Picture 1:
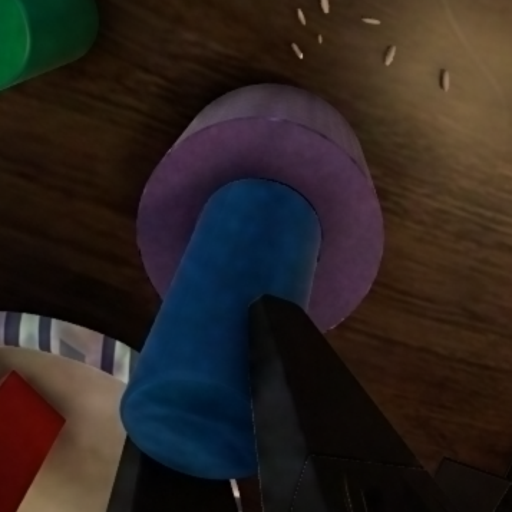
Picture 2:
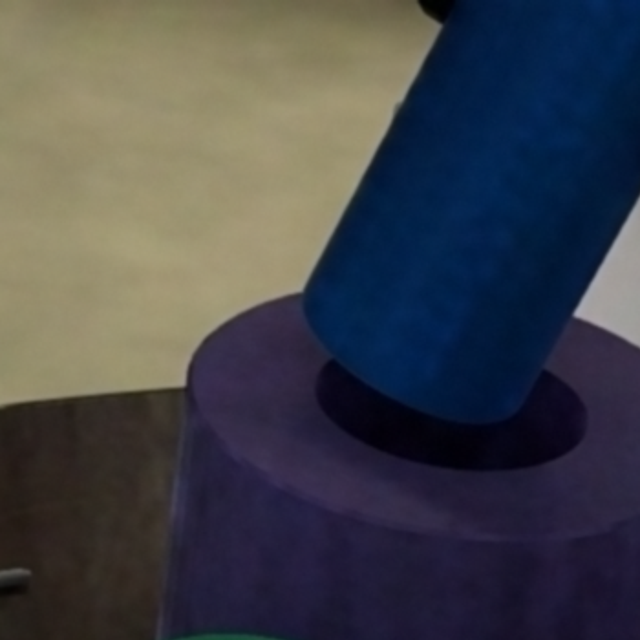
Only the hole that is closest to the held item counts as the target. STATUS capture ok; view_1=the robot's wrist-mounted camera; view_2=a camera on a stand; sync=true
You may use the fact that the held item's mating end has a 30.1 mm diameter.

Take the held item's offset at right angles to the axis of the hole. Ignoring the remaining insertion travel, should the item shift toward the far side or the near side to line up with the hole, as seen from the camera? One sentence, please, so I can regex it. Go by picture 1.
It should shift toward the far side.
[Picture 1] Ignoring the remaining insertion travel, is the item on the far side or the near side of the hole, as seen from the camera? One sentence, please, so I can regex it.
It is on the near side.
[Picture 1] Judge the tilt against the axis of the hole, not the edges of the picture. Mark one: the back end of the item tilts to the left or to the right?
left
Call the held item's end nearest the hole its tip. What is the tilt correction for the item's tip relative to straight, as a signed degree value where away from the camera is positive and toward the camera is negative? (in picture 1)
+18°
